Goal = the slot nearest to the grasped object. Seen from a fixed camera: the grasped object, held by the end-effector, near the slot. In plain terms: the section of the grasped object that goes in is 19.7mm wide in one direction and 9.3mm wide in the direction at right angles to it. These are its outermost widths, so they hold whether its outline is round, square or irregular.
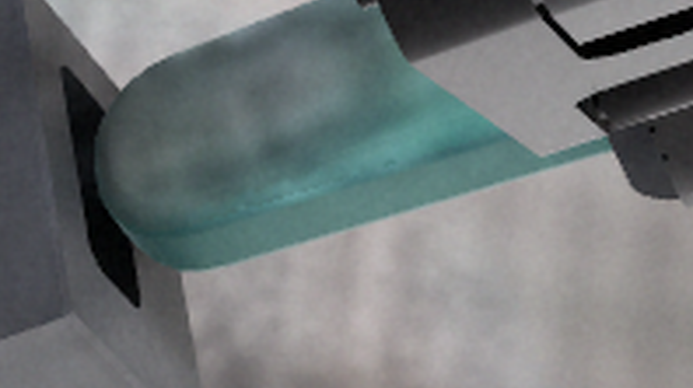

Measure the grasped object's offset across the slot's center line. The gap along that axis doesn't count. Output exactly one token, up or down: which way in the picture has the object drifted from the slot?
down
